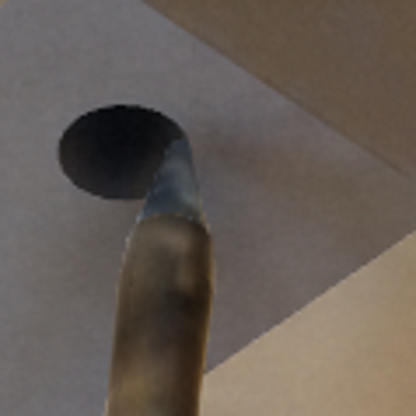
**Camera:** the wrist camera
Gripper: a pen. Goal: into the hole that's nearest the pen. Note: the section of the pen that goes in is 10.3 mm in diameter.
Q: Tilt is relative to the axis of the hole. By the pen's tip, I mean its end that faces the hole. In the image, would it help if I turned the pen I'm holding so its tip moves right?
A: No
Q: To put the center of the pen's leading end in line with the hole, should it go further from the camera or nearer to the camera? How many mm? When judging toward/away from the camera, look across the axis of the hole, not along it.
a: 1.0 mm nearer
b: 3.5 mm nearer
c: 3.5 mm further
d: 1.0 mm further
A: c
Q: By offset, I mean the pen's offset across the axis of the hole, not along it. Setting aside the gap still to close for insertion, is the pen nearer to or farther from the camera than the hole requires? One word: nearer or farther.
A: nearer
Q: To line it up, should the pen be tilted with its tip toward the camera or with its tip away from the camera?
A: Tilt it 2.2° with its tip away from the camera.
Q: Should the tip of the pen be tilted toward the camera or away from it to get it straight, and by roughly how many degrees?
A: Away from the camera, 2.2°
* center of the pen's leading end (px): (179, 146)
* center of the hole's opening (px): (124, 154)
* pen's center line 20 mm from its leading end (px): (166, 293)
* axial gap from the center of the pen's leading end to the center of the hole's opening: 2.0 mm
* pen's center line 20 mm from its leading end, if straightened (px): (180, 289)
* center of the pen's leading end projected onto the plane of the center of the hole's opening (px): (179, 132)
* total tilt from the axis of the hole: 4.8 degrees
